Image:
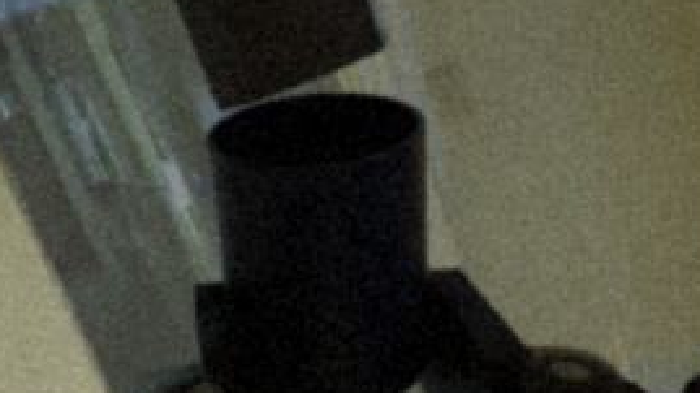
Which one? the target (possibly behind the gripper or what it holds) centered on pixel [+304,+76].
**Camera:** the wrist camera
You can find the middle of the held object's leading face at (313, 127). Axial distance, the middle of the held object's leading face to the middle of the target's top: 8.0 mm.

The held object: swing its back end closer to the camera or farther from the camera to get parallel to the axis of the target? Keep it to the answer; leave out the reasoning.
closer

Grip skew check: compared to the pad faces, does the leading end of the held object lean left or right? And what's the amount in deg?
5 degrees left

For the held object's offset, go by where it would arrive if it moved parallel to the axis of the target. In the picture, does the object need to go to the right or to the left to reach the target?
It needs to go to the right.

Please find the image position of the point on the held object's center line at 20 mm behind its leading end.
(321, 239)

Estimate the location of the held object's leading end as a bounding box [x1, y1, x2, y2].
[205, 91, 426, 169]

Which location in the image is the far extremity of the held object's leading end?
(307, 93)

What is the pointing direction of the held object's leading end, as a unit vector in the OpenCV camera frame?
[-0.14, -0.90, -0.41]

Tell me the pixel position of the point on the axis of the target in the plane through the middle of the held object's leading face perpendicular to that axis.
(322, 123)

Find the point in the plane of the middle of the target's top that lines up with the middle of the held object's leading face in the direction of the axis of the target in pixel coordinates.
(295, 80)

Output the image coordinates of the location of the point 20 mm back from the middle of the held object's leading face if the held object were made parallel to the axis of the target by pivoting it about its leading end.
(356, 242)
